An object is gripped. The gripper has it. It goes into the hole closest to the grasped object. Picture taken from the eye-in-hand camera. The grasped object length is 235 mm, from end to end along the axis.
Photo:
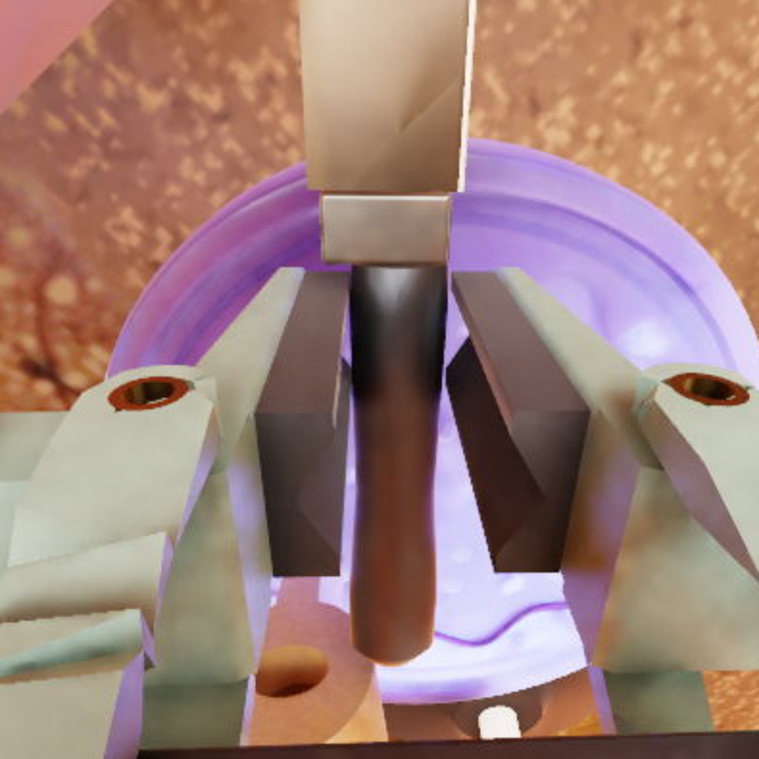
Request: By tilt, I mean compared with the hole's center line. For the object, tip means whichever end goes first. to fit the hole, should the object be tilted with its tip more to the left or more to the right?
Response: right

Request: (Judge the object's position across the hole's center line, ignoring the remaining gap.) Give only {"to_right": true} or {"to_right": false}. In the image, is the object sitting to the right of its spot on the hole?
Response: {"to_right": true}

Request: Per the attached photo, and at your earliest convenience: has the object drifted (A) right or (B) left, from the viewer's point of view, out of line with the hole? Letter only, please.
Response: A

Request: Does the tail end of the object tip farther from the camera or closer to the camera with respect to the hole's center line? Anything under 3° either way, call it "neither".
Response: neither

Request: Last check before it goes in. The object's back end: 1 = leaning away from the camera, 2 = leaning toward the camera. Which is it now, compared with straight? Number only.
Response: 1

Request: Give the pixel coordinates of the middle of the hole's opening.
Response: (287, 670)

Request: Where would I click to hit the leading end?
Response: (391, 656)

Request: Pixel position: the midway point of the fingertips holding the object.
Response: (400, 333)

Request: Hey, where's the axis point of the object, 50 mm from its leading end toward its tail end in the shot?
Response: (395, 481)

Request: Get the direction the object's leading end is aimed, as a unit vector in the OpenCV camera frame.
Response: [-0.02, 0.89, 0.46]

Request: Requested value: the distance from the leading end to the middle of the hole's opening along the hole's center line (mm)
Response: 2.6 mm

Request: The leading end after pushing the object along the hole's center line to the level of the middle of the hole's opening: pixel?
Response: (392, 663)

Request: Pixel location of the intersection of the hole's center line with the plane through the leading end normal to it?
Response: (285, 663)

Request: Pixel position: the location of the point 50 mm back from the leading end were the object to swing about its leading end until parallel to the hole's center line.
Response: (368, 491)
